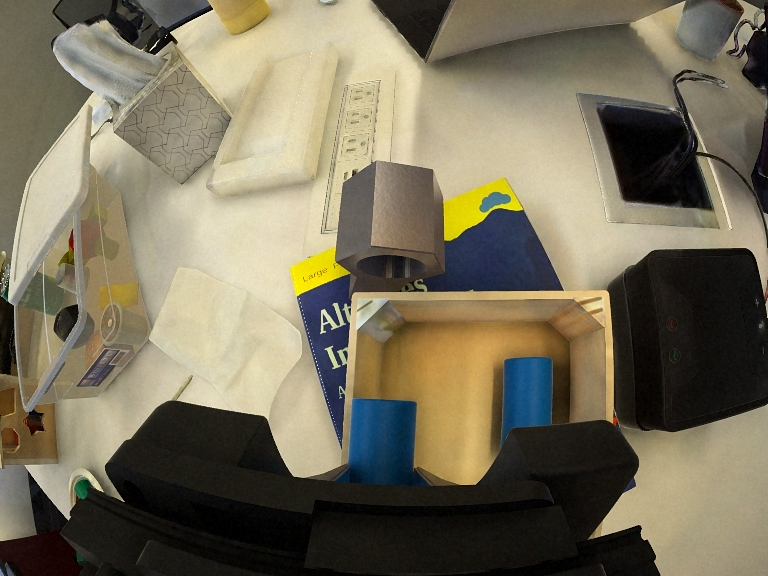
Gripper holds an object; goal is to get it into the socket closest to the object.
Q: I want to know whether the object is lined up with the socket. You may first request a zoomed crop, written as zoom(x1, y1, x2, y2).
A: zoom(230, 170, 550, 490)
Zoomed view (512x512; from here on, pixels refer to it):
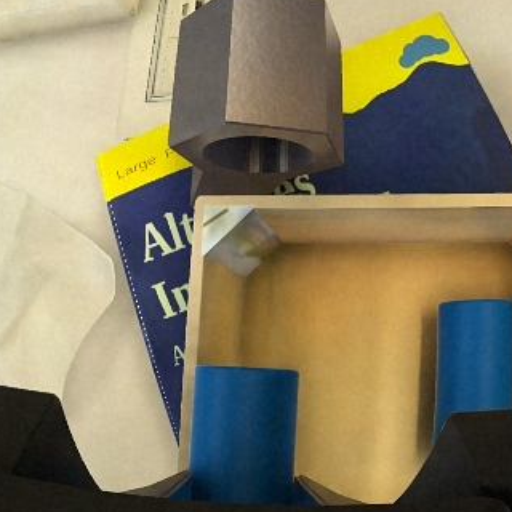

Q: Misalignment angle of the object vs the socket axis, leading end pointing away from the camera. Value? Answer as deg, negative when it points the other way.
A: 4.0

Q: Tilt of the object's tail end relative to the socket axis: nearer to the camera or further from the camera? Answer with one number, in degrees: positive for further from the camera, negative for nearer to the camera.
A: -4.0

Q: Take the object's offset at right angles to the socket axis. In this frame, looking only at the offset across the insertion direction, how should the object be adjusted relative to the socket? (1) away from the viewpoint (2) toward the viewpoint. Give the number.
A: 2

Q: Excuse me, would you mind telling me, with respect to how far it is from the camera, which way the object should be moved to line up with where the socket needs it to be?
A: Nearer the camera
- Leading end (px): [247, 367]
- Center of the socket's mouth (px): [258, 156]
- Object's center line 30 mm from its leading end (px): [241, 471]
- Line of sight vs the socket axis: 71.4°
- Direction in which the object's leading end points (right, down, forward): [0.05, -0.94, 0.33]
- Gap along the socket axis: 61.5 mm
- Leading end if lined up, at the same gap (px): [249, 368]
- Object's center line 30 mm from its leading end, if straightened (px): [242, 470]
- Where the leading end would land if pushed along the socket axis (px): [256, 158]
